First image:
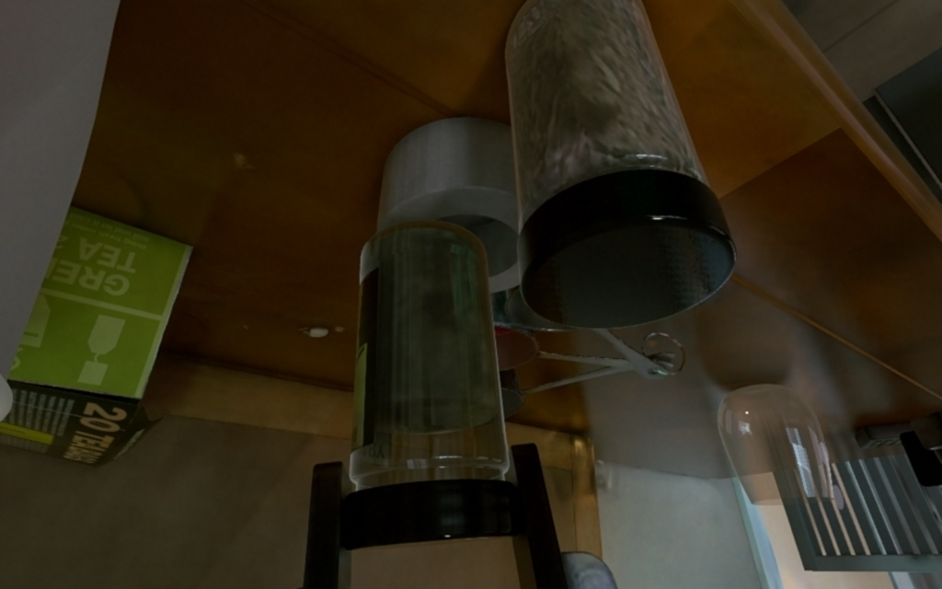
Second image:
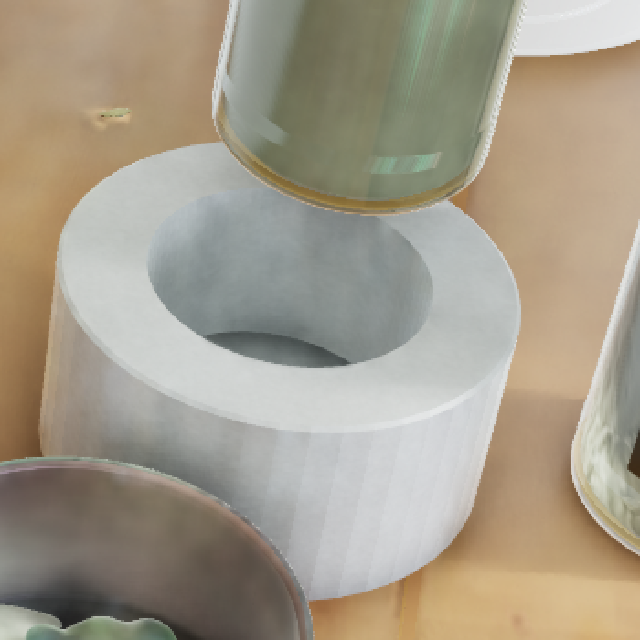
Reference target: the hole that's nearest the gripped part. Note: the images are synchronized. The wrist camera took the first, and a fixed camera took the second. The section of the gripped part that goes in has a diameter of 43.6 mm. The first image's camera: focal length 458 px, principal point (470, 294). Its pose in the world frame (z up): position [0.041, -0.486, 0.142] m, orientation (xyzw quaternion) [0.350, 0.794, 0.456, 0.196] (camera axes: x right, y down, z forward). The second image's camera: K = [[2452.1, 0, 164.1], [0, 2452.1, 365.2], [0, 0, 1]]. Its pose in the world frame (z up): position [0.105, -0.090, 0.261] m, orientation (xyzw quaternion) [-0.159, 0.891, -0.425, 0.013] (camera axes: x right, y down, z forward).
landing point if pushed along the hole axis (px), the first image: (426, 225)
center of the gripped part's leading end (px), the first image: (424, 255)
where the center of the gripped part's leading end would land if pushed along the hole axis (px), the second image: (334, 200)
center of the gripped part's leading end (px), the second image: (348, 130)
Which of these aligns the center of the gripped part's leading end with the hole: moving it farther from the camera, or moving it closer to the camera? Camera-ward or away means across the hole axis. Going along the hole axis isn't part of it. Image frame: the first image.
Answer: farther
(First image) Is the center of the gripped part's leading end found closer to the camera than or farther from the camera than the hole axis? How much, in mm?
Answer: 14.9 mm closer
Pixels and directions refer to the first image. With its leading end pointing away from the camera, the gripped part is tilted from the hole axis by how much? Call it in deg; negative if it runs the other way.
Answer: -1
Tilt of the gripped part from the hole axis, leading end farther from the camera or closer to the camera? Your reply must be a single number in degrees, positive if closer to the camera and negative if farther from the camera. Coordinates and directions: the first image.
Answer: +1
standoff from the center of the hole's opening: 13.5 mm
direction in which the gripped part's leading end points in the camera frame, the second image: [-0.12, 0.72, 0.69]
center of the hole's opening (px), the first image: (466, 250)
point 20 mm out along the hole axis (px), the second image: (310, 167)
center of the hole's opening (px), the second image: (290, 273)
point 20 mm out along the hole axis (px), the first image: (466, 294)
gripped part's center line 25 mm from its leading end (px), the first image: (426, 319)
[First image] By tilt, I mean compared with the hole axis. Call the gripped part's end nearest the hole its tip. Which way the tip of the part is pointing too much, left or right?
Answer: It points too much to the left.
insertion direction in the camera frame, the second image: [-0.11, 0.76, 0.64]
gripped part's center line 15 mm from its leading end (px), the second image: (365, 53)
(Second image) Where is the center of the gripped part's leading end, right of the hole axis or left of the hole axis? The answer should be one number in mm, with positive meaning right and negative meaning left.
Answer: +4.7
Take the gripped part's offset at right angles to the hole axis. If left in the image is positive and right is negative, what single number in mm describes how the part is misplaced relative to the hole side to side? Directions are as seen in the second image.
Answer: -4.7 mm
